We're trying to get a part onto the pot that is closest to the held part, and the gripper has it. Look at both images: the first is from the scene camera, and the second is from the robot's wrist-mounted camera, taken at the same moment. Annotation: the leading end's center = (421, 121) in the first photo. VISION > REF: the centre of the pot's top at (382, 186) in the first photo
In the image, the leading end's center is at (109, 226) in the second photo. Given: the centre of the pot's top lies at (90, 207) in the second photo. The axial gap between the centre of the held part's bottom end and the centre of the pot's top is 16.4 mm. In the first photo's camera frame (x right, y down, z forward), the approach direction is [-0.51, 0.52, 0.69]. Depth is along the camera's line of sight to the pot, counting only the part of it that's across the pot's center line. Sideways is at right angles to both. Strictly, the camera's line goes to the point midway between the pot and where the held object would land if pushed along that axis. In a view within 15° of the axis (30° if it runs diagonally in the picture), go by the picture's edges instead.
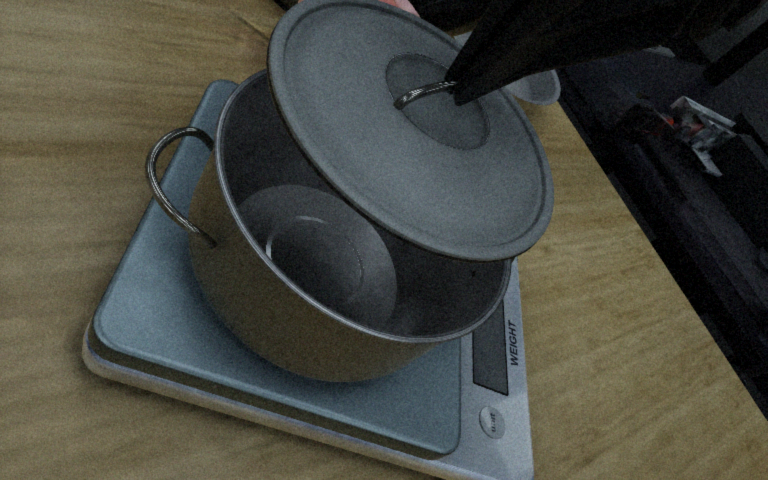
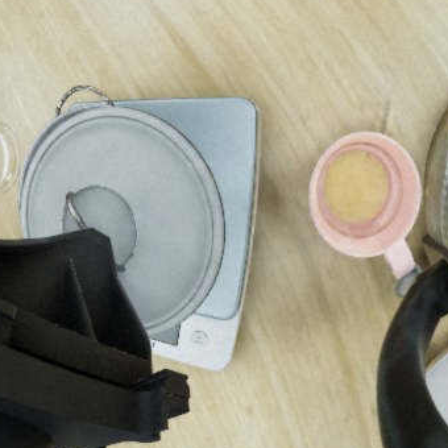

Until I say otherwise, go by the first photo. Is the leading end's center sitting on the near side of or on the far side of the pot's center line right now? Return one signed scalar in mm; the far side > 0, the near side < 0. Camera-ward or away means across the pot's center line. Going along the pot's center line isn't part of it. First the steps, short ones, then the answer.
The first photo: leading end at (421, 121), pot at (382, 186)
The second photo: leading end at (109, 226), pot at (90, 207)
Let g be the gap along the axis, d the offset away from the first photo's camera, and s the offset to the right in the first photo
s ≈ -4.2 mm
In the first photo it looks 27.6 mm out along the axis: 0.77 g + 0.64 d + 0.01 s = 27.6
In the second photo it looks -7.5 mm out along the axis: 0.58 g - 0.63 d + 0.52 s = -7.5
Solving: g = 16.4 mm, d = 23.5 mm
Answer: 23.5
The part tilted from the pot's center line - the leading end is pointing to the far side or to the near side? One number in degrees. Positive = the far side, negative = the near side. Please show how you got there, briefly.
If it were straight, the part would be seen about 58° from end-on
It's seen about 57° from end-on
Its tail end leans 58 - 57 = 1° to the near side, so its leading end points to the far side
Answer: 1
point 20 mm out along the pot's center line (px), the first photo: (412, 151)
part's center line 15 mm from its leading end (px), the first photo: (444, 93)
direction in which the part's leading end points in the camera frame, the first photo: [-0.50, 0.51, 0.70]
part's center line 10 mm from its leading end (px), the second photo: (98, 230)
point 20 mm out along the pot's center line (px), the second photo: (69, 212)
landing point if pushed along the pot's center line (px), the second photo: (124, 221)
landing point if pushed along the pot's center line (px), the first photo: (398, 149)
